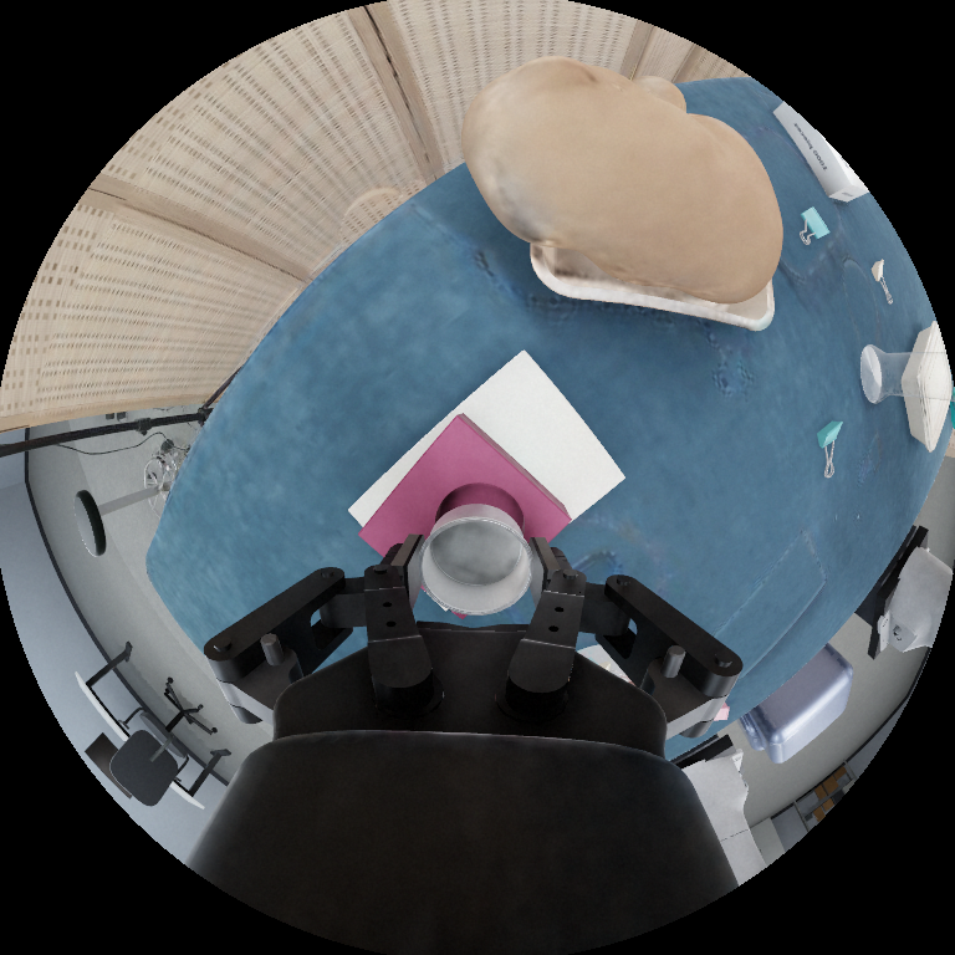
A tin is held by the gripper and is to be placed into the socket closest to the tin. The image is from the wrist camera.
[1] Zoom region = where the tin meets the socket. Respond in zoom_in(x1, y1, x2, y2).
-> zoom_in(400, 450, 580, 630)
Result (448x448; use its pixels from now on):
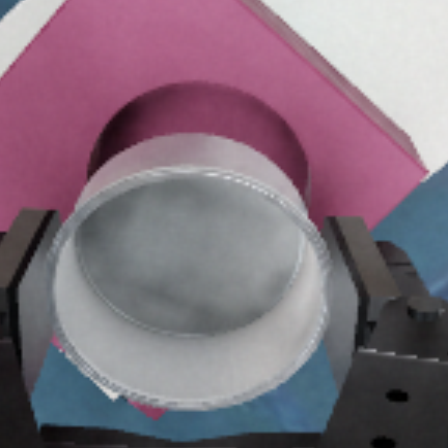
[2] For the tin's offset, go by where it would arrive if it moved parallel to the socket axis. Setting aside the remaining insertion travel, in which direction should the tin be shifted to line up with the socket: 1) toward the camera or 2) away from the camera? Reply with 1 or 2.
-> 1
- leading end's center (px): (190, 241)
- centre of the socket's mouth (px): (197, 190)
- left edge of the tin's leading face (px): (71, 221)
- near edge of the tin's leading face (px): (212, 133)
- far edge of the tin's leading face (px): (170, 337)
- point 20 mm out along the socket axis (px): (190, 227)
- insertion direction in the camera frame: [0.08, -0.22, 0.97]
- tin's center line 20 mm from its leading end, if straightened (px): (180, 289)
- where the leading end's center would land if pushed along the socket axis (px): (198, 201)
